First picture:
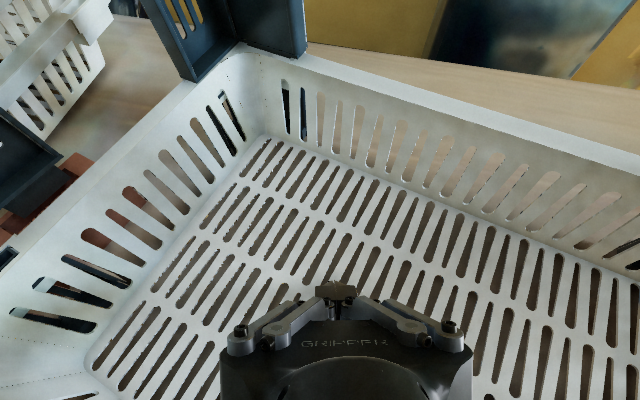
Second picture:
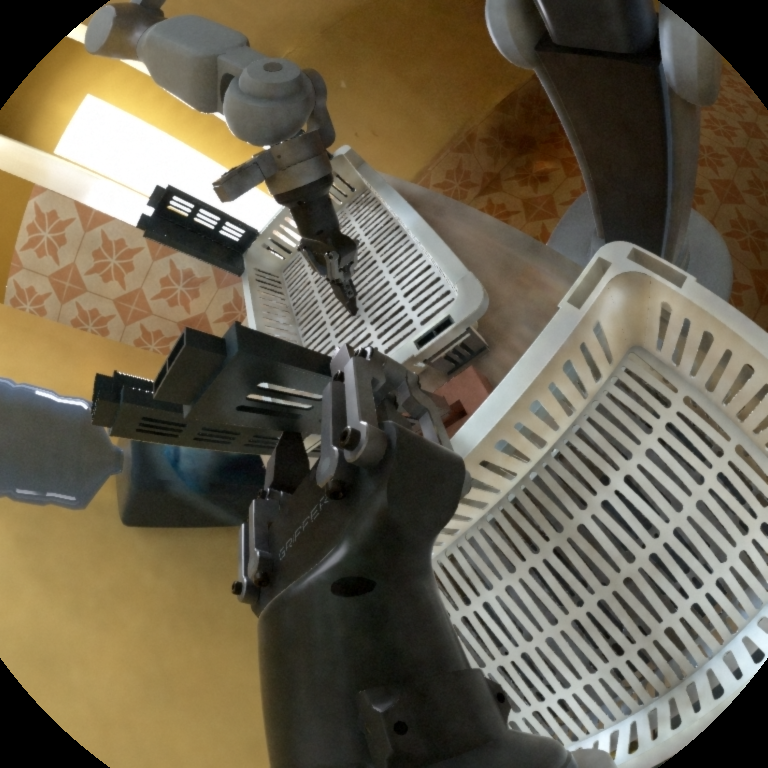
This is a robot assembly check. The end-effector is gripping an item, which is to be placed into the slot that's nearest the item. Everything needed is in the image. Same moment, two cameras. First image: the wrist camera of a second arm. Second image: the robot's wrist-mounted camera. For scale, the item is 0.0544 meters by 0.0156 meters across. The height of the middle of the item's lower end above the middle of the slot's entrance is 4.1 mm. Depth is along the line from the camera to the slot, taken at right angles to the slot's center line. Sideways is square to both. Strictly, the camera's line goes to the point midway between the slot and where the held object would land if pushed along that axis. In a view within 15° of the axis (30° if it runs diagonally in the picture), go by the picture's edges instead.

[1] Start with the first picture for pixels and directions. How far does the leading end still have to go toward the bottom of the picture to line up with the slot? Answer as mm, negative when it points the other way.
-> 4.5
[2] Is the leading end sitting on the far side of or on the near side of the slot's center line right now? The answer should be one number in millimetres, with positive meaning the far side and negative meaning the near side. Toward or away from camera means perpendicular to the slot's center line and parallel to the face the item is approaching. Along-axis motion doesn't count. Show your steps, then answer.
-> The first picture: leading end at (45, 194), slot at (40, 200)
The second picture: leading end at (431, 420), slot at (439, 422)
Let g be the gap along the axis, d the offset away from the first picture's camera, and s the offset downward in the first picture
s ≈ -4.5 mm
In the first picture it looks 0.6 mm out along the axis: 0.77 g + 0.63 d + 0.01 s = 0.6
In the second picture it looks 7.3 mm out along the axis: 0.45 g - 0.63 d - 0.63 s = 7.3
Solving: g = 4.2 mm, d = -4.1 mm
So: -4.1
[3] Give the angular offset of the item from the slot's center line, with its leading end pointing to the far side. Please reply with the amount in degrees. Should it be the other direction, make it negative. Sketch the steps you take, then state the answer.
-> Leading end at (45, 194)
20 mm back along its center line: (19, 179)
If it were straight, that would be at (20, 179)
The difference has a component of 1.0 px to the far side
At about 1.15 px/mm, that's 1.0 / 1.15 = 0.9 mm
Its back end leans asin(0.9 / 20) = 3° that way, so its leading end points to the near side
So: -3
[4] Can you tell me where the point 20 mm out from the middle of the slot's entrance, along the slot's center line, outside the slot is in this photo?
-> (16, 185)
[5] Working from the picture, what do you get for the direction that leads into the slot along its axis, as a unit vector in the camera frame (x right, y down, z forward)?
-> [0.02, 0.48, 0.88]
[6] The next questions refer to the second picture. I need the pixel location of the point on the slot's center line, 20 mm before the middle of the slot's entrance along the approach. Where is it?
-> (429, 420)
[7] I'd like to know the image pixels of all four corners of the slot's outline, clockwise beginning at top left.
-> (412, 430), (459, 399), (467, 414), (419, 445)
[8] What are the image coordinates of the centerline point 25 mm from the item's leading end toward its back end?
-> (418, 418)
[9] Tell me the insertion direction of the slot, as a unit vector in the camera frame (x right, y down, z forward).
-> [0.57, 0.22, 0.79]
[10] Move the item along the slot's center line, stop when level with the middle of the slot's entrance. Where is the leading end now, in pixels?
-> (433, 421)
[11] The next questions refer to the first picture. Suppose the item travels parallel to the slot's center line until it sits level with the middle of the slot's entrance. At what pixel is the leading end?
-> (49, 197)
